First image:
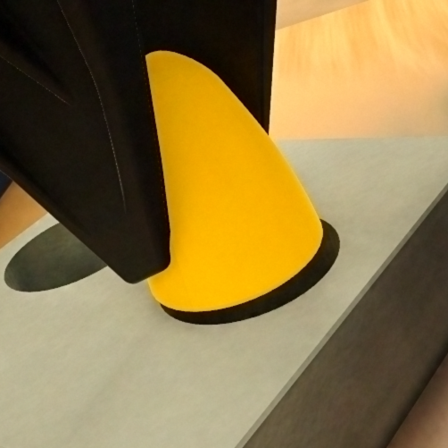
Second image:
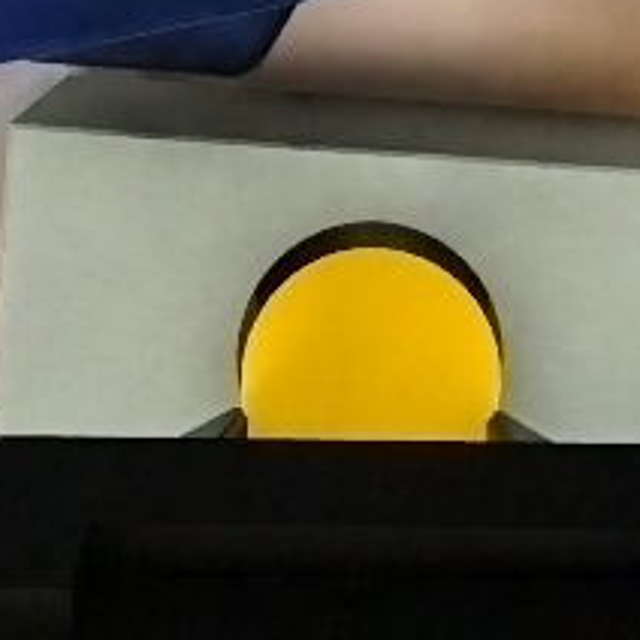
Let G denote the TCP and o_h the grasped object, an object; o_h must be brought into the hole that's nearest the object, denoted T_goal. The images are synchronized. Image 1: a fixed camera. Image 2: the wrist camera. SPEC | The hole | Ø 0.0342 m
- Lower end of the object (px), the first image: (236, 258)
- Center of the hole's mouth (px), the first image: (246, 264)
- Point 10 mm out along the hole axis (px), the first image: (229, 217)
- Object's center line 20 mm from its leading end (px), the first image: (196, 159)
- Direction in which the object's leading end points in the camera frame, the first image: [0.34, 0.81, 0.48]
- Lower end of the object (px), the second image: (371, 373)
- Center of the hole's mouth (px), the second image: (370, 355)
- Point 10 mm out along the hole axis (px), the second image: (368, 393)
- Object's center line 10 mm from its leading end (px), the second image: (369, 415)
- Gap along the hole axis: 2 mm
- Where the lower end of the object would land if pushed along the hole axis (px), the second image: (371, 368)
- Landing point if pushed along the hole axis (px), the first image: (238, 265)
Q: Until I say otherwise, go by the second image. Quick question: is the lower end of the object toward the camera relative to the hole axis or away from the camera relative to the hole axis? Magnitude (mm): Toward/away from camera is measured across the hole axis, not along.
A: 2 mm away
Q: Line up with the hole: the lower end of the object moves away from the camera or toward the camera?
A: Toward
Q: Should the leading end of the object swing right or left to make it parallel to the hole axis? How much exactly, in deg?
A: 0°
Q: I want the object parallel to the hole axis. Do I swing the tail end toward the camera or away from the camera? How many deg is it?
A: 1° toward
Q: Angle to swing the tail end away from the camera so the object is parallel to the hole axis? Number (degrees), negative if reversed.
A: -1
